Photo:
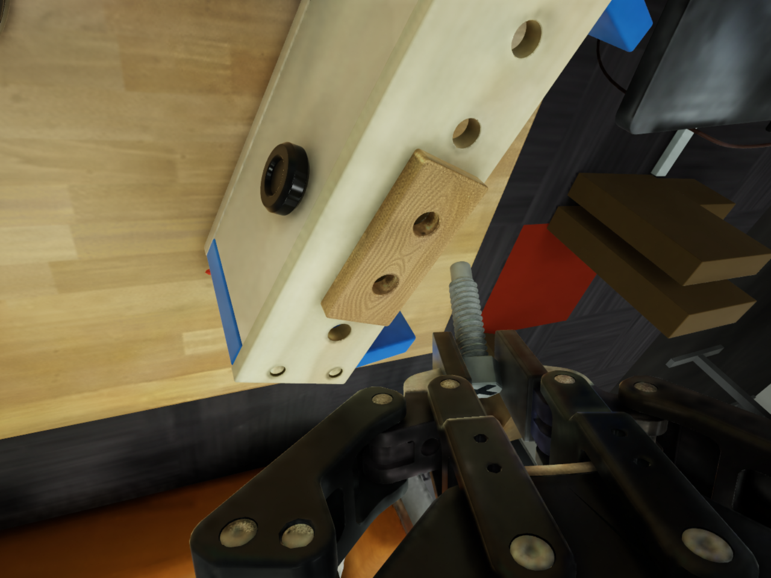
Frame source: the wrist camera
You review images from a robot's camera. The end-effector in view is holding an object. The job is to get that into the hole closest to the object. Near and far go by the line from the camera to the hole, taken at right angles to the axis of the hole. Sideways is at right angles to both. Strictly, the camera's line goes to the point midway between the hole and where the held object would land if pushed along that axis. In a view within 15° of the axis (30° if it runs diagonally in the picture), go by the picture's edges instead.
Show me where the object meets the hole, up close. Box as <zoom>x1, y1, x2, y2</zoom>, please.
<zoom>390, 190, 550, 350</zoom>
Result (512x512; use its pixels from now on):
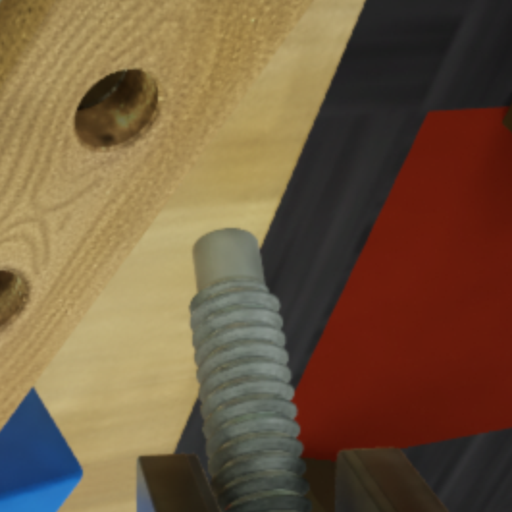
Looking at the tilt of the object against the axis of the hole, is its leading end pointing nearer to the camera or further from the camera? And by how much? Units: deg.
2 degrees nearer
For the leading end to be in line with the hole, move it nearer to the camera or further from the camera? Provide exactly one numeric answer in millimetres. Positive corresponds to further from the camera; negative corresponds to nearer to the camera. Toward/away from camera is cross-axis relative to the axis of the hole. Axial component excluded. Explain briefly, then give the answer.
Leading end at [224, 244], hole at [118, 110]
Gap along the axis ≈ 29.6 mm
Pushed straight in, it lands at [119, 112]
Its miss has a component of 2.5 px further from the camera
Scale that way ≈ 4.95 px/mm
Offset = 2.5 / 4.95 = 0.5 mm
So: -0.5
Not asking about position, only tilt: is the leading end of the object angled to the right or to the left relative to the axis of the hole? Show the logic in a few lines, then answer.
Leading end at [224, 244]
30 mm back along its center line: [255, 460]
If it were straight, that would be at [355, 408]
The difference has a component of 111.1 px to the left
At about 8.72 px/mm, that's 111.1 / 8.72 = 12.7 mm
Its back end leans asin(12.7 / 30) = 25° that way, so its leading end points to the right
So: Right
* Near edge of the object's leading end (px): [211, 228]
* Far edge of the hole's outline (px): [138, 136]
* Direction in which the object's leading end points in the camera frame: [-0.04, -0.86, 0.50]
